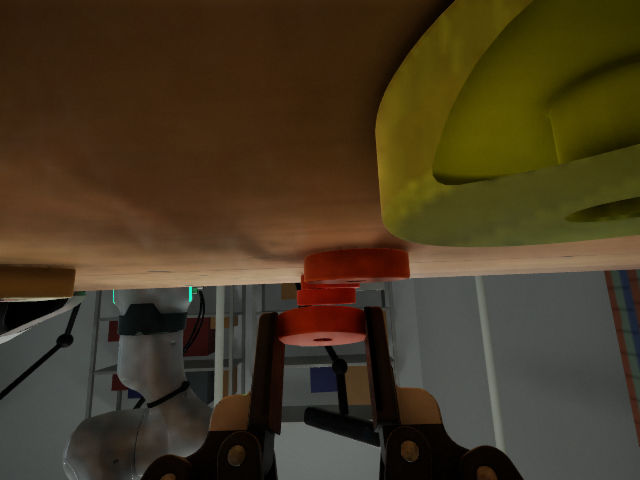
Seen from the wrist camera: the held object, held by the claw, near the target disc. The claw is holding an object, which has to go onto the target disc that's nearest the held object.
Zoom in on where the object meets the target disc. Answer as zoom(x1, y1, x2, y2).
zoom(210, 190, 450, 430)
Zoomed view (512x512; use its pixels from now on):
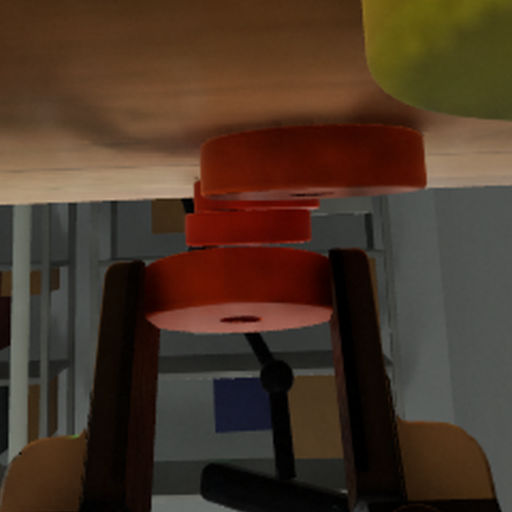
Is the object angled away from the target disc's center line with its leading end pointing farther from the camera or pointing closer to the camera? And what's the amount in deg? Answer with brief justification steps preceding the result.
If it were straight, the object would be seen about 93° from end-on
It's seen about 78° from end-on
Its tail end leans 93 - 78 = 15° closer to the camera, so its leading end points farther from the camera
Answer: 15° farther
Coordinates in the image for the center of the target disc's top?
[312, 194]
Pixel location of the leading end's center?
[239, 269]
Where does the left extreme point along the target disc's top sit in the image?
[200, 199]
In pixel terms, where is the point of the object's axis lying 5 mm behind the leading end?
[240, 296]
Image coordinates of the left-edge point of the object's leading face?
[144, 273]
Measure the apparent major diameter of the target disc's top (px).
228
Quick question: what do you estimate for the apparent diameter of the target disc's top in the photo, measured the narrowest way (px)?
12
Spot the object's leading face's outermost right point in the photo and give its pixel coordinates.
[336, 264]
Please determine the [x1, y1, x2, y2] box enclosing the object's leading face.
[142, 244, 336, 287]
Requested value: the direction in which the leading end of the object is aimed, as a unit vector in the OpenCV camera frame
[-0.03, -0.90, 0.44]
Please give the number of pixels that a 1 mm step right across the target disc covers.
5.9
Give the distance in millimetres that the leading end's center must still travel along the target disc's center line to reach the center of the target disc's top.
12.6 mm
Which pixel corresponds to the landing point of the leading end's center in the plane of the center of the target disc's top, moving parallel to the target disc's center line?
[237, 201]
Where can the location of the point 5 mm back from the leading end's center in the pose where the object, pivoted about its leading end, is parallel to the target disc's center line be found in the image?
[240, 296]
